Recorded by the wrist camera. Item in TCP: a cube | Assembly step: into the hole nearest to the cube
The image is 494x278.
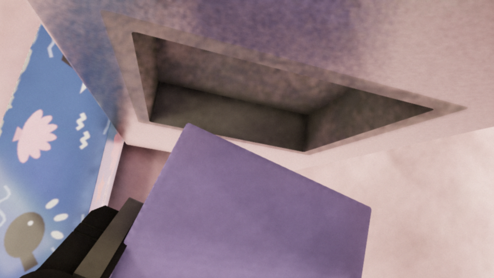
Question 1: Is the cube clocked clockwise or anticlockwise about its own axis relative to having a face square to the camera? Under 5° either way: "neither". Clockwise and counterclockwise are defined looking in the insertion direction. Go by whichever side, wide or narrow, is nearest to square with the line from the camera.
Clockwise
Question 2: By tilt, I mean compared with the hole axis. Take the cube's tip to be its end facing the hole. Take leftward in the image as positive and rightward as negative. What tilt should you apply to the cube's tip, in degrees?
11°
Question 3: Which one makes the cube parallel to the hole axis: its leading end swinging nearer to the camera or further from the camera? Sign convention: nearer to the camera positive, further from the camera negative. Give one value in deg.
14
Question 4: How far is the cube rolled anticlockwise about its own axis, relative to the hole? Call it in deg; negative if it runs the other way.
-2
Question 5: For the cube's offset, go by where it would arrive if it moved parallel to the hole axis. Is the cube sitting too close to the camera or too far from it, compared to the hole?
Too far
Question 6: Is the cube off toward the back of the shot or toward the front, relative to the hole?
Toward the back
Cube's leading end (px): (249, 187)
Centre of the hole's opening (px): (255, 117)
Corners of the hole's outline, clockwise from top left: (131, 30), (435, 109), (305, 152), (149, 121)
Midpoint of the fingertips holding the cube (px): (228, 267)
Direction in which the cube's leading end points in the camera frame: [0.31, -0.84, 0.44]
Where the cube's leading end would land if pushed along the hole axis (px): (255, 138)
